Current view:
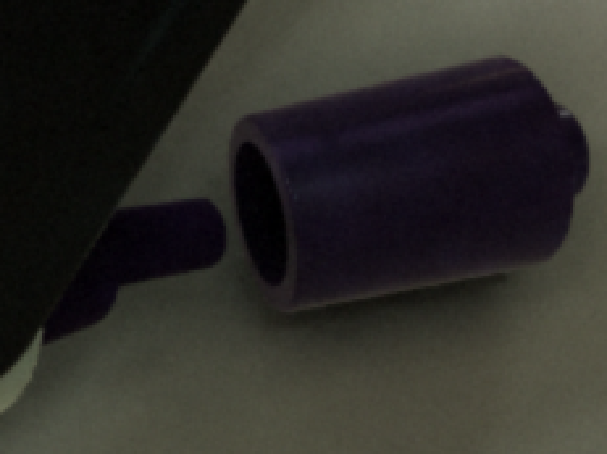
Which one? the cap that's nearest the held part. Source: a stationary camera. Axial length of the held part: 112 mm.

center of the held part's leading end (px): (224, 229)
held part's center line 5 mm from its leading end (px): (167, 238)
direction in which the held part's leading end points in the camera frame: [0.57, -0.09, 0.82]
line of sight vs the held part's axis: 49°
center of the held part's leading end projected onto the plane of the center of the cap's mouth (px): (271, 219)
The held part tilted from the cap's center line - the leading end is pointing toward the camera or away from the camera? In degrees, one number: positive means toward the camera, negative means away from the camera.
-26
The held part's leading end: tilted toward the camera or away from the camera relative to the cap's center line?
away
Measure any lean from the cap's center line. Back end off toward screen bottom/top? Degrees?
Toward screen top, 2°
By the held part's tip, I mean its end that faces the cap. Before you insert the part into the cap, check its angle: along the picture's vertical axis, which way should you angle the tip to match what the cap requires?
Up
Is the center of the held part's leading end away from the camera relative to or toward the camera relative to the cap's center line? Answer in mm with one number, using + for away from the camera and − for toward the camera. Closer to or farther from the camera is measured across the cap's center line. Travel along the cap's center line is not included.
-2.5
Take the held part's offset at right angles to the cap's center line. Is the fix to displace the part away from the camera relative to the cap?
Yes
